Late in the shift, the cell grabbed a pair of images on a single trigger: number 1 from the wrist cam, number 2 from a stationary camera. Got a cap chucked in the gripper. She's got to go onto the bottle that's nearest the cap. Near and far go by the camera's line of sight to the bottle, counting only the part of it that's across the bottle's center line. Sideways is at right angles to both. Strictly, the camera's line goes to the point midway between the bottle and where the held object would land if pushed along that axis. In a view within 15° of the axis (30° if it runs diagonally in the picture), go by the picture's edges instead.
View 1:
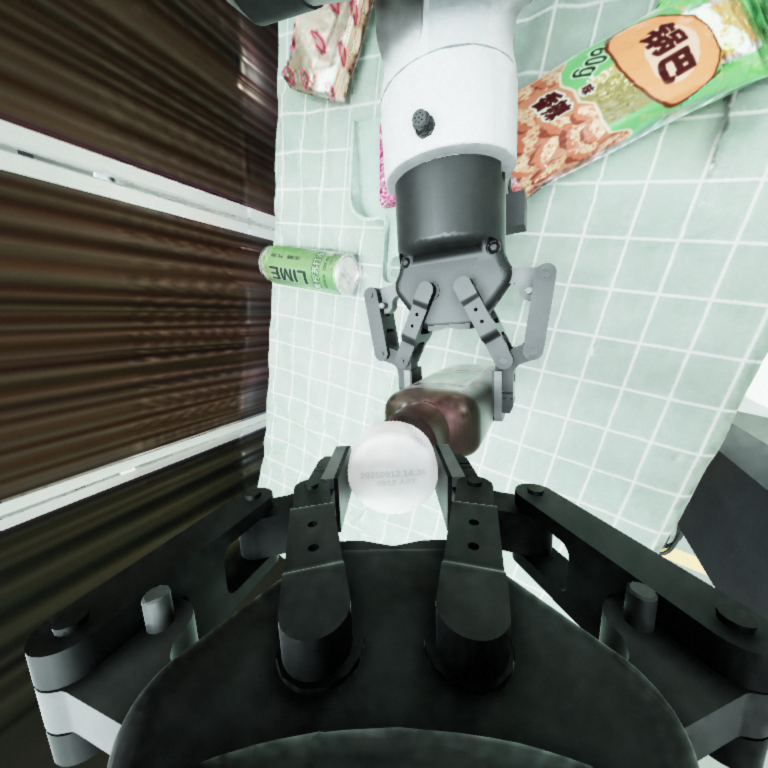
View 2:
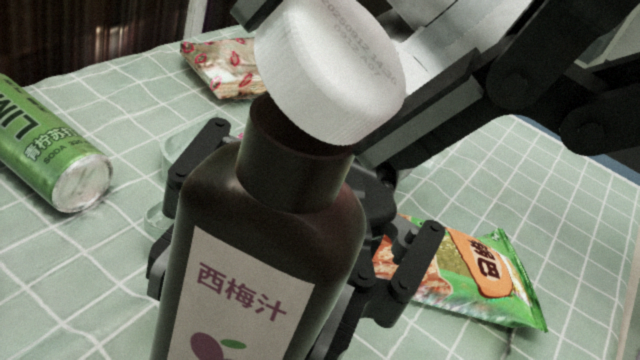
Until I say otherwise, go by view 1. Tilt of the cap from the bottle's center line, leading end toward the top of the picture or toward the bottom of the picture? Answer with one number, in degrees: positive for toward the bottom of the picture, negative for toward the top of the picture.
-21
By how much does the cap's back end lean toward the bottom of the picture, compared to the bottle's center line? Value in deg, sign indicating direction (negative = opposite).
21
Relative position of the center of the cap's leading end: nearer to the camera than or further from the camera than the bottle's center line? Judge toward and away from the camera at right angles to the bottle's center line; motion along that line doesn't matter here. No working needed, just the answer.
further
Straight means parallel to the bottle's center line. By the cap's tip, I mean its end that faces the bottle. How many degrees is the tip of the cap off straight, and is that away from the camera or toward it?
17°, away from the camera
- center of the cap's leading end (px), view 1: (392, 459)
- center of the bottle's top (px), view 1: (406, 443)
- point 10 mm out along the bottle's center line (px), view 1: (398, 450)
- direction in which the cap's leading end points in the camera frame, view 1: [0.02, -0.26, 0.97]
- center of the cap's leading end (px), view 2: (315, 79)
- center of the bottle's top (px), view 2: (306, 122)
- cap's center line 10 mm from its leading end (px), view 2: (339, 58)
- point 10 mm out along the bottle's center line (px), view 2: (316, 94)
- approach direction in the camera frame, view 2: [-0.29, 0.74, 0.61]
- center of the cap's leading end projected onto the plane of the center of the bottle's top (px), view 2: (300, 125)
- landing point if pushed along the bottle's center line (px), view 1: (405, 447)
